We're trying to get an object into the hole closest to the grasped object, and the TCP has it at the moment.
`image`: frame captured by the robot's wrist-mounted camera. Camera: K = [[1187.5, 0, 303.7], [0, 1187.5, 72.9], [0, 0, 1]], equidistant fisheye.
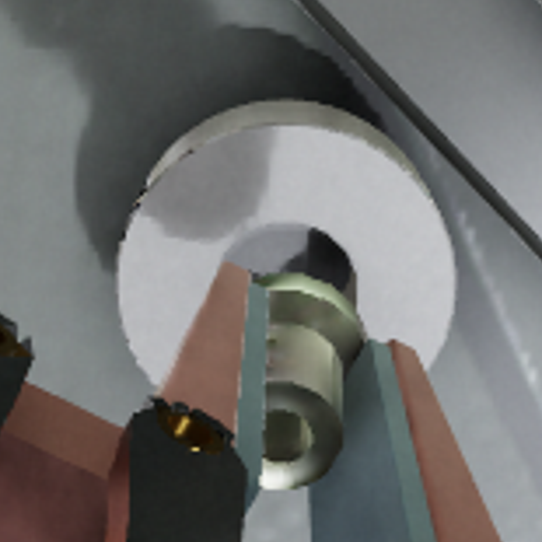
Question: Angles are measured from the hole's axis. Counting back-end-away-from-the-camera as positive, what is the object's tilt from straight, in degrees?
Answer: 3 degrees

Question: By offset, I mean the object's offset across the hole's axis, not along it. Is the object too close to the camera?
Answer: Yes.

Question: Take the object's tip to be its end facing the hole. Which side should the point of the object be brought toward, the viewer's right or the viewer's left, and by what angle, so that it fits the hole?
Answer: The viewer's left, 3°
